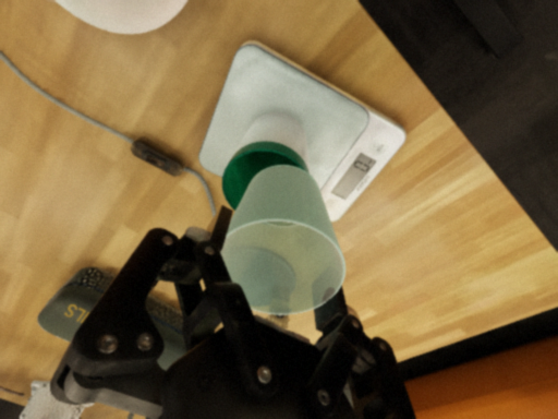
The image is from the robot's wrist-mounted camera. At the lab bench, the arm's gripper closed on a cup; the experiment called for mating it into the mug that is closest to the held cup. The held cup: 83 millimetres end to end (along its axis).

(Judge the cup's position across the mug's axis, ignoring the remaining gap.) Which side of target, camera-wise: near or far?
Near.

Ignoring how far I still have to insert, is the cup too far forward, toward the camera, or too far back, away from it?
It's too far forward.

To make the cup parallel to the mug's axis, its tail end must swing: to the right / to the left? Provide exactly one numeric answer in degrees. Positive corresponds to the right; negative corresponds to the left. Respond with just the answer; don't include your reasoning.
-1

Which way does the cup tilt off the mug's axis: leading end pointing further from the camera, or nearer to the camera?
Further

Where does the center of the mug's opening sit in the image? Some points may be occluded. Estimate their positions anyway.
[265, 190]

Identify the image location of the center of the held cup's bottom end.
[283, 197]

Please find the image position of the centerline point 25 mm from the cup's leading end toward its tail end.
[282, 215]

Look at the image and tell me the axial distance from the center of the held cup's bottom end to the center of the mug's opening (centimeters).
0.93

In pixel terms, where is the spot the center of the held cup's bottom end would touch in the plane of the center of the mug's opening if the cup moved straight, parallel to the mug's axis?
[284, 190]

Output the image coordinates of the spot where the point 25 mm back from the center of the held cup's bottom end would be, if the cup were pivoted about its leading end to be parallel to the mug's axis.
[281, 216]
